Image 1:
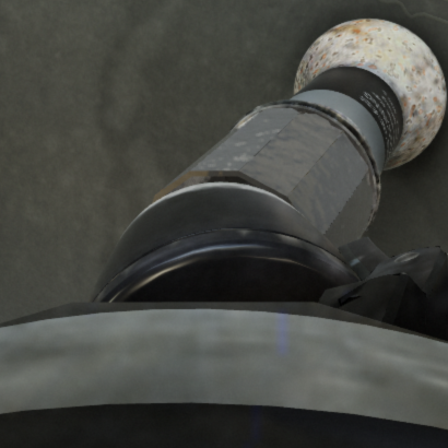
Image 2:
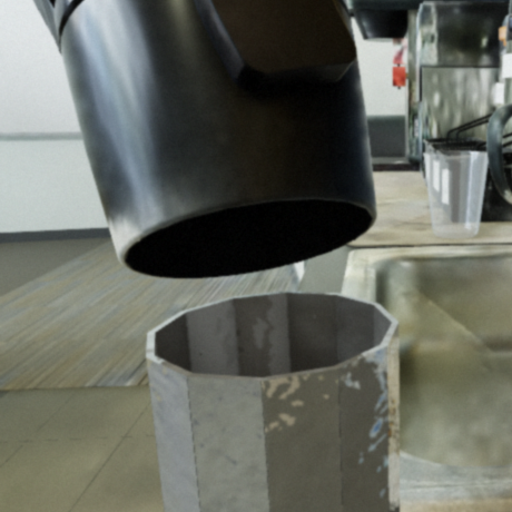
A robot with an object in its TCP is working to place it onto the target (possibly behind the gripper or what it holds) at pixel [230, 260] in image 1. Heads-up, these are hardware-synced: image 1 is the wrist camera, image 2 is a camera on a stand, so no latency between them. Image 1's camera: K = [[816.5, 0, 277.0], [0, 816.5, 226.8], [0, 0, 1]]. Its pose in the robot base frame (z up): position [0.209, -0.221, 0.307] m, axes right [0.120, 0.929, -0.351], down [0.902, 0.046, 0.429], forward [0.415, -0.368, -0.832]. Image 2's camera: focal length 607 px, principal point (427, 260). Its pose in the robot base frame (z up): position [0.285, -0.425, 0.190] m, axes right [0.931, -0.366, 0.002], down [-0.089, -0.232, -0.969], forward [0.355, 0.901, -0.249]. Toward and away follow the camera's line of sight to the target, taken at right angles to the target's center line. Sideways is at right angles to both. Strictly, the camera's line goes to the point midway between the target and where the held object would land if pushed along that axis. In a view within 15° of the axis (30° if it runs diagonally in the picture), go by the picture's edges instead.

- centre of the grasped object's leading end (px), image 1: (219, 286)
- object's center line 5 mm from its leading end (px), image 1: (220, 295)
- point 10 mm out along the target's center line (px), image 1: (213, 280)
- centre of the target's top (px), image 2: (275, 327)
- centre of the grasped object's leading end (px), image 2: (256, 245)
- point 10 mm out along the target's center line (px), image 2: (272, 279)
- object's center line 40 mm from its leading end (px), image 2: (221, 67)
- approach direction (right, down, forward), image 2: [0.00, 0.97, 0.25]
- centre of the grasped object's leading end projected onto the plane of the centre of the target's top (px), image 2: (262, 320)
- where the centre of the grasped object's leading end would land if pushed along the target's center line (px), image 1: (246, 254)
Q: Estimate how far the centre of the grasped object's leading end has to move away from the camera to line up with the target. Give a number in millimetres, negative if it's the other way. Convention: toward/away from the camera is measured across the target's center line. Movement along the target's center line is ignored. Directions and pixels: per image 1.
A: 4.8
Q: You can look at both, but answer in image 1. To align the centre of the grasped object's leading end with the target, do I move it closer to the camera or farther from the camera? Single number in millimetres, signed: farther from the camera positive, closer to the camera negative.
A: 4.8
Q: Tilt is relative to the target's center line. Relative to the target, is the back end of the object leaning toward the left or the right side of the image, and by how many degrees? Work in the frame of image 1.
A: Toward the right side, 17.2 degrees
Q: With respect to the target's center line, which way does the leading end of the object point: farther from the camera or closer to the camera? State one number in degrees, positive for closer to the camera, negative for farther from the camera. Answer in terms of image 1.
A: -22.9
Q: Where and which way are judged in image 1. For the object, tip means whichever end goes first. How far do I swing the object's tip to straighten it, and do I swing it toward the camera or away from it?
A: 22.9°, toward the camera
